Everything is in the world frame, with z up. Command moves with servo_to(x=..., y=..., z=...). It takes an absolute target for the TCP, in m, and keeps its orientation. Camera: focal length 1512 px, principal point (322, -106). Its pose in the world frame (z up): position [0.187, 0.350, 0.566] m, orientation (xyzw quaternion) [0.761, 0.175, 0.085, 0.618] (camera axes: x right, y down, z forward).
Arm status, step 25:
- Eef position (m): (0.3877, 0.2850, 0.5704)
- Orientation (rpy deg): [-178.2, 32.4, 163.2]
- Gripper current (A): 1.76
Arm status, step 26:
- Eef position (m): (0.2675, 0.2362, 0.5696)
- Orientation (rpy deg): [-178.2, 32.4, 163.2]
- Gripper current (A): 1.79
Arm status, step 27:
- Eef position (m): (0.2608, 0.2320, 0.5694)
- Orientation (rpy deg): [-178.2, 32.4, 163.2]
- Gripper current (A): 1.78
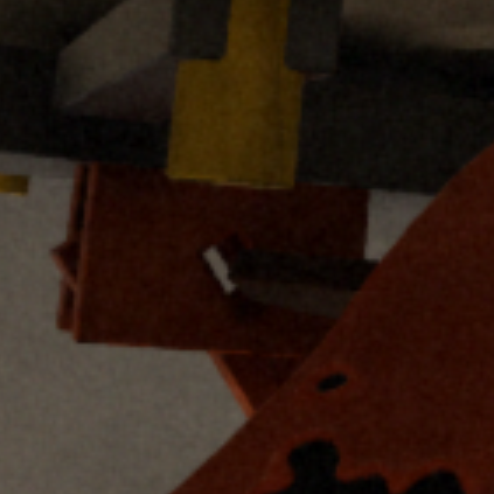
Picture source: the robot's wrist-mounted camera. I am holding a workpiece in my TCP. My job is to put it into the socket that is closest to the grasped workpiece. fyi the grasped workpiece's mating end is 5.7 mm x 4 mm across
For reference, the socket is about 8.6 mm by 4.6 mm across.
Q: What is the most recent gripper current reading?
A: 1.78 A
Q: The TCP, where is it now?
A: (0.2608, 0.2320, 0.5694)
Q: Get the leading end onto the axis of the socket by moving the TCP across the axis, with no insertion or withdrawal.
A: servo_to(x=0.2606, y=0.2320, z=0.5696)
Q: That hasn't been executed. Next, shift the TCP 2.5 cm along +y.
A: servo_to(x=0.2608, y=0.2570, z=0.5694)
